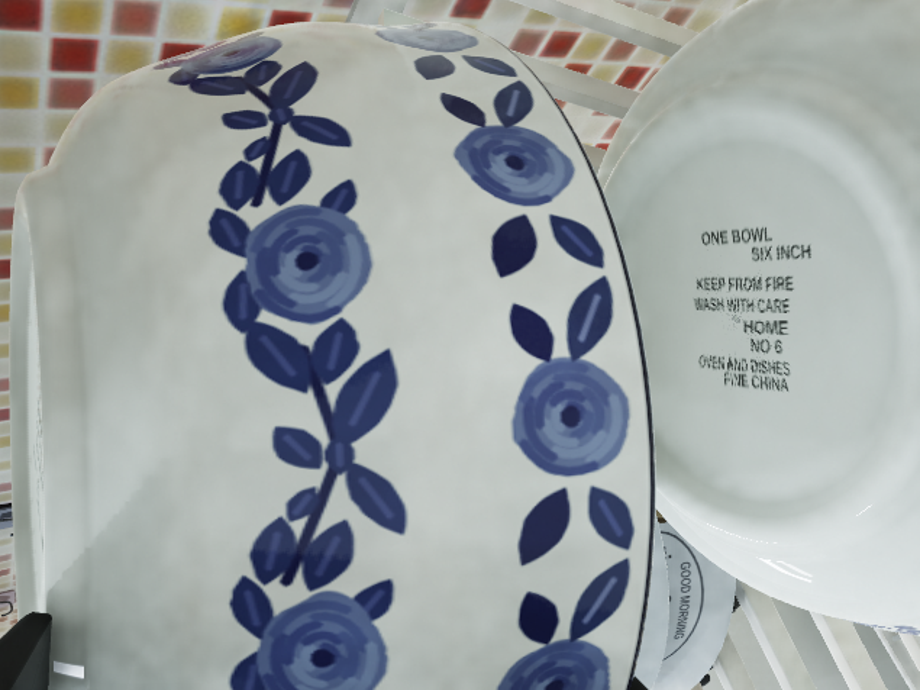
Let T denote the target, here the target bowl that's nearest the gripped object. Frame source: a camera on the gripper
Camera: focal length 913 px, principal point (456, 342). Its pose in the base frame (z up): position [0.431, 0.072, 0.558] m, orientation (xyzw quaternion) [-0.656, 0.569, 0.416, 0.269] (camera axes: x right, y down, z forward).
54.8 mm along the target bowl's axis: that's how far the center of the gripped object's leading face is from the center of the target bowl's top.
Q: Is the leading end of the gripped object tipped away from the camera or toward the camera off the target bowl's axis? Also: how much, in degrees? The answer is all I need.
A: Toward, 1°
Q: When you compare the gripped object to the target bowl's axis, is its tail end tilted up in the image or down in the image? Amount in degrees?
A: Up, 6°
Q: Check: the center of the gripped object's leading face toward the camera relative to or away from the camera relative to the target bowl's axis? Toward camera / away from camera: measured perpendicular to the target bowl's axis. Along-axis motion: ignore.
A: Away
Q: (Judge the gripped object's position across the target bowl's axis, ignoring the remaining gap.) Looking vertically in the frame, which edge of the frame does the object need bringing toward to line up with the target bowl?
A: The top edge
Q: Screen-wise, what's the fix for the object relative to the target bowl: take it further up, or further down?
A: Take it further up on the screen.
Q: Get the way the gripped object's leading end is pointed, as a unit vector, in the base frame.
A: [-0.09, -0.06, -0.99]
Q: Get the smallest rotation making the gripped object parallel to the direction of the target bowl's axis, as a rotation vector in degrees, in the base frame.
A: [3, -5, 0]
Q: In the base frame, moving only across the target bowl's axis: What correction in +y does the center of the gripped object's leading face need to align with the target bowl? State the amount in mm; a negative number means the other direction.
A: -32.0
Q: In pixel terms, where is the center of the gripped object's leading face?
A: (402, 427)
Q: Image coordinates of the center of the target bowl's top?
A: (725, 320)
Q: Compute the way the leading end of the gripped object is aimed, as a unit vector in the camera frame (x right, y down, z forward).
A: [0.88, -0.02, 0.48]
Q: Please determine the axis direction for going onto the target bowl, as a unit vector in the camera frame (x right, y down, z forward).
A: [0.85, -0.12, 0.51]
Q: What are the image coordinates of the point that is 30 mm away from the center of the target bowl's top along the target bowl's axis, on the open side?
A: (607, 339)
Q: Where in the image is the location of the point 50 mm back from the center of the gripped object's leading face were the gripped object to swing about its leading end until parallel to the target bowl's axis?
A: (146, 476)
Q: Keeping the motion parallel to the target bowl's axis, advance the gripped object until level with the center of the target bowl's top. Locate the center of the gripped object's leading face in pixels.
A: (611, 387)
